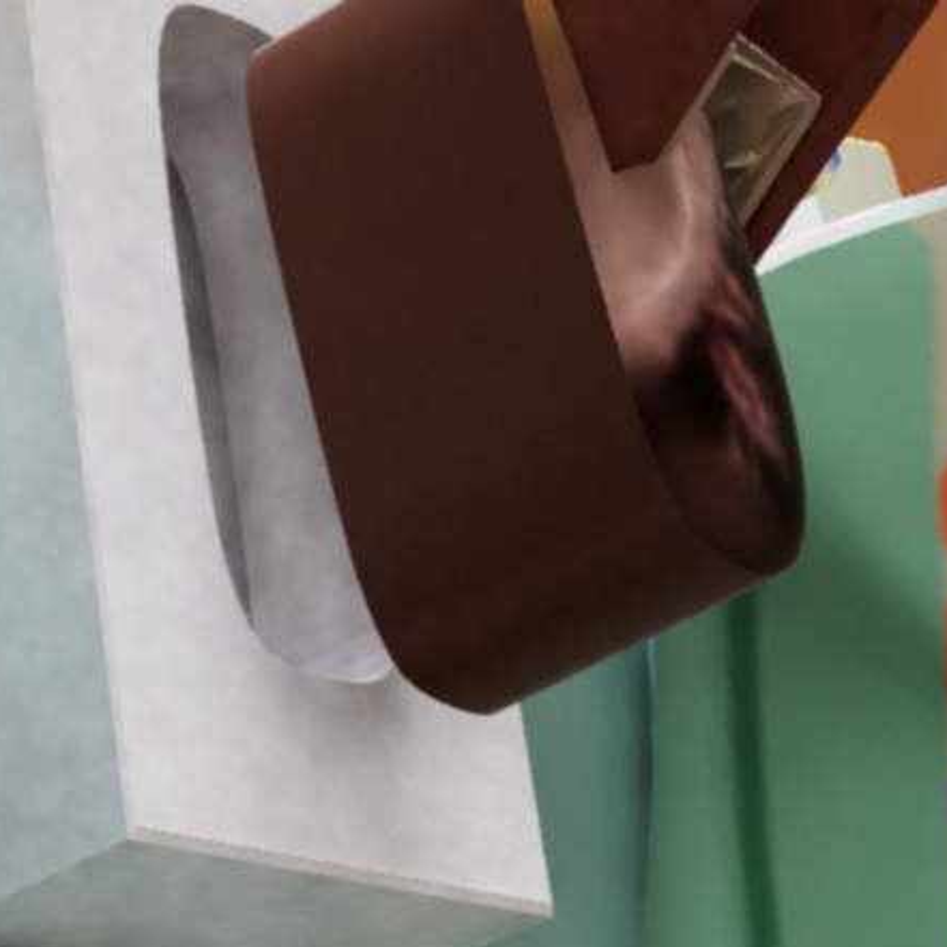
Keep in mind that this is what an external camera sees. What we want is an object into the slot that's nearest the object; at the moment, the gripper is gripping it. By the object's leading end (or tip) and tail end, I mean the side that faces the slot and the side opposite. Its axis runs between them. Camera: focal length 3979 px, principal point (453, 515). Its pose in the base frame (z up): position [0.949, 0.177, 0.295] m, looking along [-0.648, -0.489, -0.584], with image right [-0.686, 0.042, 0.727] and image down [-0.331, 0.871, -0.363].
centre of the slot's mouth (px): (278, 335)
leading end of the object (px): (374, 374)
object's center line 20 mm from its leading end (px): (523, 292)
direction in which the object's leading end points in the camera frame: [-0.79, 0.42, 0.45]
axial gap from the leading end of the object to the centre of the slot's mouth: 11.3 mm
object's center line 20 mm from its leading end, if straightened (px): (510, 301)
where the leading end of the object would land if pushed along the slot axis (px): (300, 414)

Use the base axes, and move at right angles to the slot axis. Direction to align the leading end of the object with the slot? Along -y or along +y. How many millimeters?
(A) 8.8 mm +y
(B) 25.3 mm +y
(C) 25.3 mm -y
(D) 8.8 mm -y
D

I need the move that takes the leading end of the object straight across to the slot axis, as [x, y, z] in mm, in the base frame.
[3.1, -8.8, 0.0]

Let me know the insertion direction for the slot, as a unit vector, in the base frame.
[0.00, 0.00, -1.00]

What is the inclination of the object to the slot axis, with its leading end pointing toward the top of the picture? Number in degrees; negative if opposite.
0

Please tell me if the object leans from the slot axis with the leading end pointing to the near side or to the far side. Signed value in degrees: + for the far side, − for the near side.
-9

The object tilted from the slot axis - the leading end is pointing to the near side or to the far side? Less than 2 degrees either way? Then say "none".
near side

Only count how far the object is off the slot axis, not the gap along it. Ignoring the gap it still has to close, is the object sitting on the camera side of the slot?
Yes

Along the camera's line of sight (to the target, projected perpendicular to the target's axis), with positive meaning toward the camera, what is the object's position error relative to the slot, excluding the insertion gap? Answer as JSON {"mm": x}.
{"mm": 3.4}
